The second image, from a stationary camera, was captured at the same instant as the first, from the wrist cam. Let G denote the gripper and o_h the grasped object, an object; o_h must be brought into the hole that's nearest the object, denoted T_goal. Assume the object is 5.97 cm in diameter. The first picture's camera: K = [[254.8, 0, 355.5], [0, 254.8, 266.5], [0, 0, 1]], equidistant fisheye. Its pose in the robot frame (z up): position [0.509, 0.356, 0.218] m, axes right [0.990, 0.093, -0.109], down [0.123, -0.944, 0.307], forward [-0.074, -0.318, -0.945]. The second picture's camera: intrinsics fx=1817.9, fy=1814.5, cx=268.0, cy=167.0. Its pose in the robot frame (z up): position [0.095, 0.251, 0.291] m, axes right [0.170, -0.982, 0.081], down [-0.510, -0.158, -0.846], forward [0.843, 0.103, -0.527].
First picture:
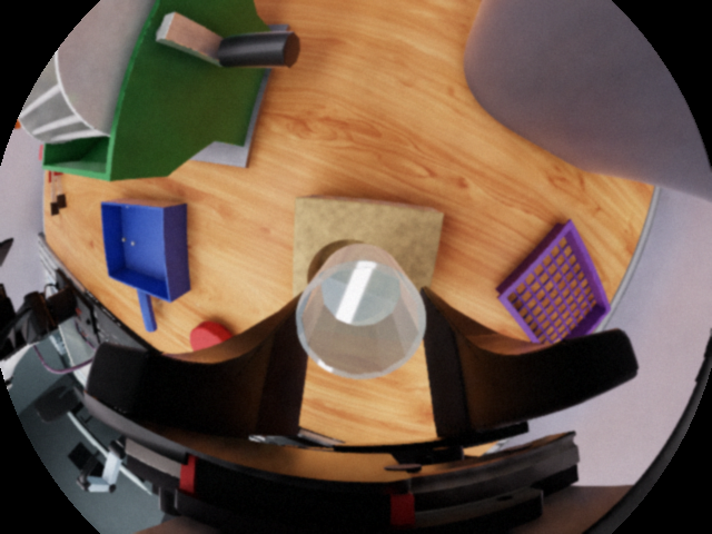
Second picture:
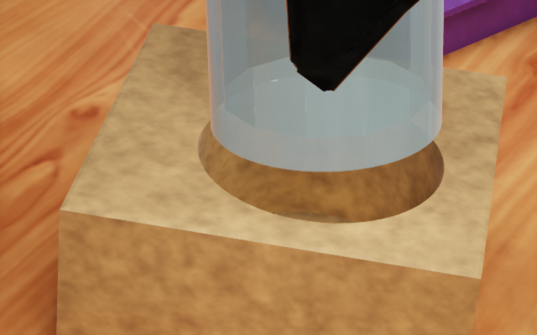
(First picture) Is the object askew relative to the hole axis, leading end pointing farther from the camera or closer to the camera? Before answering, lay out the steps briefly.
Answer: Leading end at (361, 286)
50 mm back along its center line: (360, 313)
If it were straight, that would be at (352, 323)
The difference has a component of 11.3 px closer to the camera
At about 1.68 px/mm, that's 11.3 / 1.68 = 6.7 mm
Its rear end leans asin(6.7 / 50) = 8° that way, so its leading end points farther from the camera
Answer: farther
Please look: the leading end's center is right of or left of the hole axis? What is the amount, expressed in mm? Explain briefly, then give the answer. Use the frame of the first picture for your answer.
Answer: Leading end at (361, 286), hole at (349, 282)
Gap along the axis ≈ 5.0 mm
Pushed straight in, it lands at (361, 283)
Its miss has a component of 11.6 px right
Scale that way ≈ 1.4 px/mm
Offset = 11.6 / 1.4 = 8.3 mm
Answer: 8.3 mm right
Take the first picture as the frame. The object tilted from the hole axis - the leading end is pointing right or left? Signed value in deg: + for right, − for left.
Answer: -3
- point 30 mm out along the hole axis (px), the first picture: (343, 300)
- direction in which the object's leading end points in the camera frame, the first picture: [0.02, -0.20, 0.98]
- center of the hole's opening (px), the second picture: (321, 154)
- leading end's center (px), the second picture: (326, 121)
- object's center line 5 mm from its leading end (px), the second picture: (325, 103)
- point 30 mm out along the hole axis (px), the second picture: (332, 51)
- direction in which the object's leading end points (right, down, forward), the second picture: [0.03, 0.90, 0.44]
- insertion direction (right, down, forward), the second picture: [-0.08, 0.85, 0.53]
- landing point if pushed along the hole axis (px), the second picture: (324, 137)
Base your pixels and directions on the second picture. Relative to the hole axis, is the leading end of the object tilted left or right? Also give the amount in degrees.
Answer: 7° right
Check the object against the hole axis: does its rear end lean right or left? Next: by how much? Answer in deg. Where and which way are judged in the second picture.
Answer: 7° left
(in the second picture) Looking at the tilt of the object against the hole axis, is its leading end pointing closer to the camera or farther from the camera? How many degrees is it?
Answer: 5° closer
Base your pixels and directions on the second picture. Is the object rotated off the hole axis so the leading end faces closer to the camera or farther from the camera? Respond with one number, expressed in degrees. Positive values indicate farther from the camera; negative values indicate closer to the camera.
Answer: -5
